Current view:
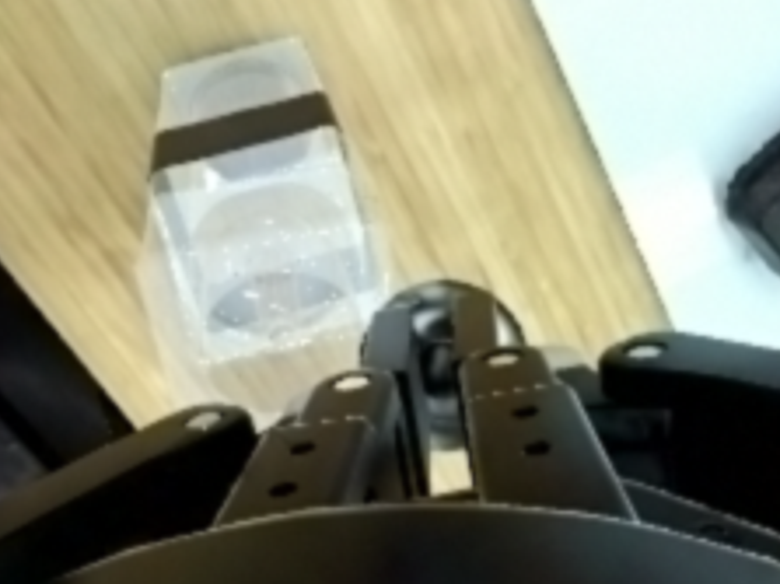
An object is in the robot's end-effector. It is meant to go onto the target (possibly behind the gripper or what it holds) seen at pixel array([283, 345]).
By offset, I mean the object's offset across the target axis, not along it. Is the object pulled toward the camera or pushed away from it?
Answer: pushed
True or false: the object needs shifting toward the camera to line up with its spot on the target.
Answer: True
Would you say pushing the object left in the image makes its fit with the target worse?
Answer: No
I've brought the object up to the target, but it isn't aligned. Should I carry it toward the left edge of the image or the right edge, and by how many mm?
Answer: The left edge, 27.7 mm
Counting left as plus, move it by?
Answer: 27.7 mm
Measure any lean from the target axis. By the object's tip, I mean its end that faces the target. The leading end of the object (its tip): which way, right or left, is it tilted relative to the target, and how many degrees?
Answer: Right, 8°
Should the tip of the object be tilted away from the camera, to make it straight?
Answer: No
